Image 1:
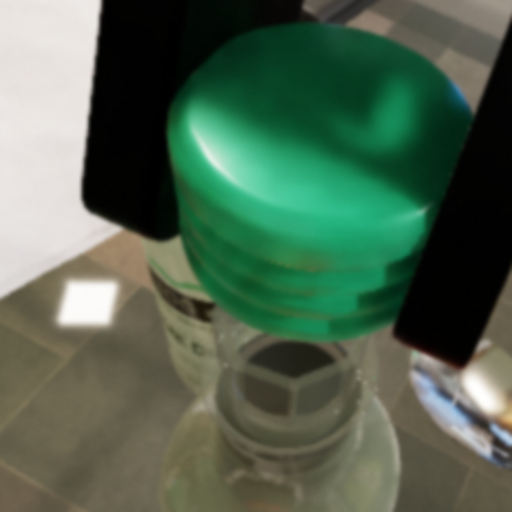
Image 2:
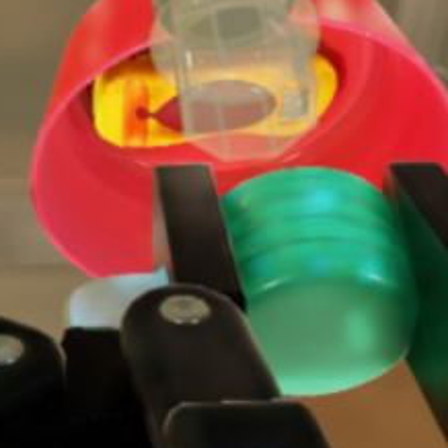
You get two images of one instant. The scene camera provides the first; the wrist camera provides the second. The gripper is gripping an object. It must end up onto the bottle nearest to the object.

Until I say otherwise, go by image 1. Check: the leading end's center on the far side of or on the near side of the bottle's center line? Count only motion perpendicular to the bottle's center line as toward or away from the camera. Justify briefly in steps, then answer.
Image 1: leading end at (320, 231), bottle at (295, 313)
Image 2: leading end at (293, 231), bottle at (250, 113)
Let g be the gap along the axis, d the offset away from image 1's camera, and s the offset to the right in image 1
s ≈ 1.9 mm
In image 1 it looks 8.3 mm out along the axis: 0.48 g + 0.88 d - 0.02 s = 8.3
In image 2 it looks 16.2 mm out along the axis: 0.72 g - 0.68 d - 0.14 s = 16.2
Solving: g = 21.0 mm, d = -2.0 mm
Answer: near side
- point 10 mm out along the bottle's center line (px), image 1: (298, 271)
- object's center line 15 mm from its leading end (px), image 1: (332, 125)
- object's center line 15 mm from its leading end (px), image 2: (315, 326)
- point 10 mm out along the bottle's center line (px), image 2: (261, 165)
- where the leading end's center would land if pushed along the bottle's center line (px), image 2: (267, 117)
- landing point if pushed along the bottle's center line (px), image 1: (309, 327)
